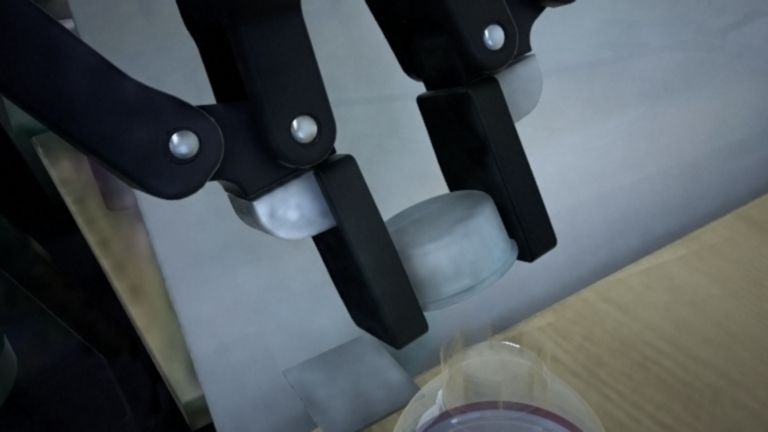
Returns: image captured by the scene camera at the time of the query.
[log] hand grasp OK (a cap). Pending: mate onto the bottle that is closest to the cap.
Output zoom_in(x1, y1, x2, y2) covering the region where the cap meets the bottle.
zoom_in(290, 152, 570, 432)
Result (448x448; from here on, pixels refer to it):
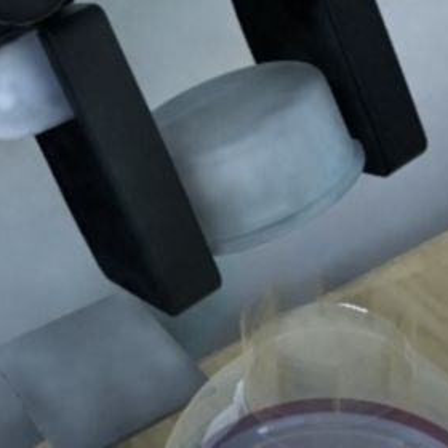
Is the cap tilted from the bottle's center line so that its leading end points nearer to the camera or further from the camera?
nearer
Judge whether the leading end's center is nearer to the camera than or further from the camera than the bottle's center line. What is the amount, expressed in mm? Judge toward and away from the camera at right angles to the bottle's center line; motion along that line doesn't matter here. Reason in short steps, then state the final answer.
Leading end at [254, 193], bottle at [327, 318]
Gap along the axis ≈ 30.2 mm
Pushed straight on, it lands at [267, 364]
Its miss has a component of 44.5 px nearer to the camera
Scale that way ≈ 5.06 px/mm
Offset = 44.5 / 5.06 = 8.8 mm
Answer: nearer, 8.8 mm
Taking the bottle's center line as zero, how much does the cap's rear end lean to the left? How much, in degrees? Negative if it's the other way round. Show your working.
Leading end at [254, 193]
10 mm back along its center line: [225, 124]
If it were straight, that would be at [249, 128]
The difference has a component of 24.7 px to the left
At about 8.21 px/mm, that's 24.7 / 8.21 = 3.0 mm
Its rear end leans asin(3.0 / 10) = 17° that way, so its leading end points to the right
Answer: 17
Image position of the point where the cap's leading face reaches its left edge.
[147, 229]
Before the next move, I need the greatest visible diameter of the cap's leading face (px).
233 px
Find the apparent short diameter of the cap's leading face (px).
93 px
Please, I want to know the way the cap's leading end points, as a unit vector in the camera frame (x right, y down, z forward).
[0.39, 0.87, 0.29]
